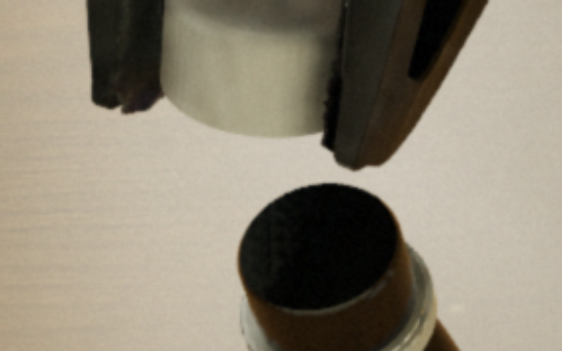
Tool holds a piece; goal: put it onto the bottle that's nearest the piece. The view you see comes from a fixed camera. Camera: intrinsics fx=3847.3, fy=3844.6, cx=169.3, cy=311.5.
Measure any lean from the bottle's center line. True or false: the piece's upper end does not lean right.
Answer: false
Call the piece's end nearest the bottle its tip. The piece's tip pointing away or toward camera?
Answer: toward
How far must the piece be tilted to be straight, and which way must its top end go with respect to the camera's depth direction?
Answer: 16 degrees, top end toward the camera
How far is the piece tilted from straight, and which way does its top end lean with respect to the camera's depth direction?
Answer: 16 degrees, top end away from the camera
